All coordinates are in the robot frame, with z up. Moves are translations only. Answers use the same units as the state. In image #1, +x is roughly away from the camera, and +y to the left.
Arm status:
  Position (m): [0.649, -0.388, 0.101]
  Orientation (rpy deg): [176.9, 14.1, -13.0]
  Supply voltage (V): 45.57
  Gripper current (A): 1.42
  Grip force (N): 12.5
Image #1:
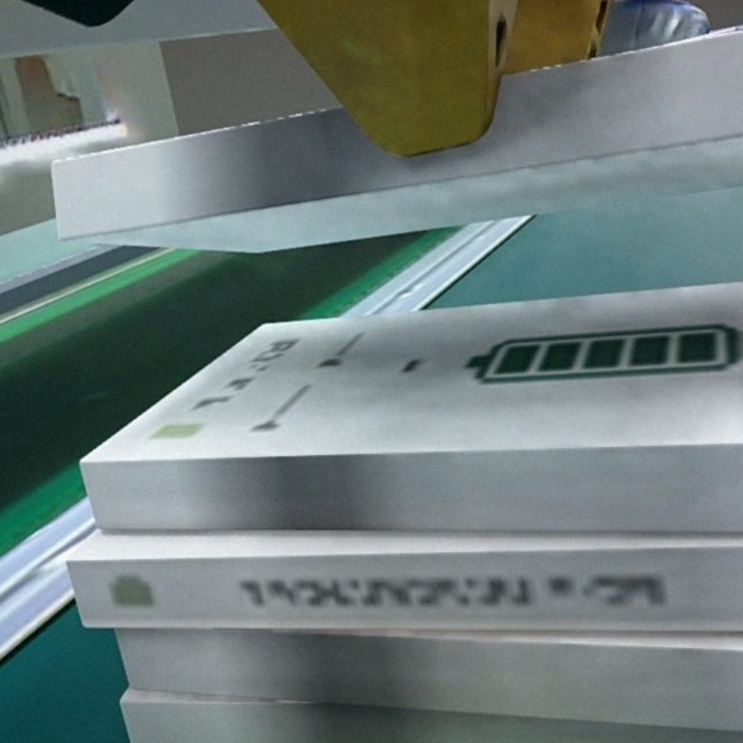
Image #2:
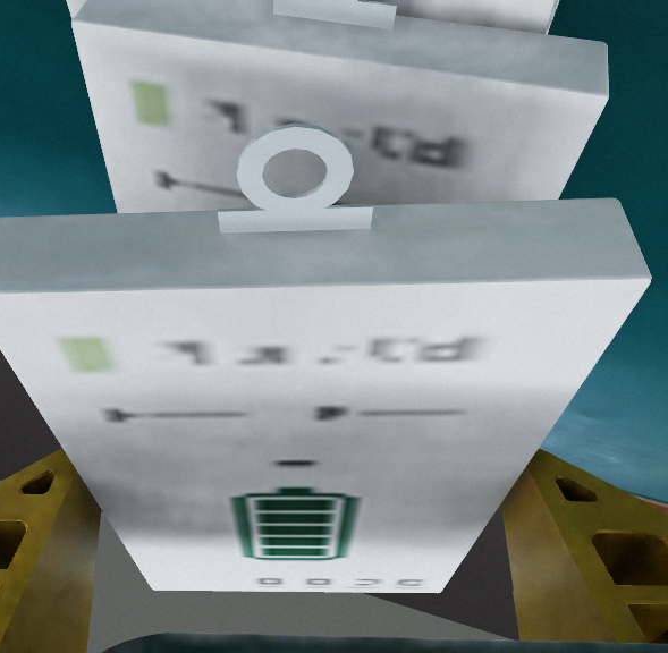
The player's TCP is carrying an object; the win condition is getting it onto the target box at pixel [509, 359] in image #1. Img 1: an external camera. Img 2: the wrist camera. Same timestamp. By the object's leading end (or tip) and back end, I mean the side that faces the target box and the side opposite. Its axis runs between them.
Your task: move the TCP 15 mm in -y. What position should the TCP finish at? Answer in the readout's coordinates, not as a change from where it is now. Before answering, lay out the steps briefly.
Now at [0.649, -0.388, 0.101]
Move by [0.000, -0.015, 0.000]
x: 0.649 + 0.000 = 0.649
y: -0.388 - 0.015 = -0.403
z: 0.101 + 0.000 = 0.101
Answer: [0.649, -0.403, 0.101]

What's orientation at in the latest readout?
[176.9, 14.1, -13.0]

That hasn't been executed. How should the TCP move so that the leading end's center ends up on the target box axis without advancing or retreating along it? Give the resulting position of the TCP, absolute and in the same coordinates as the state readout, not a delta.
[0.645, -0.384, 0.101]
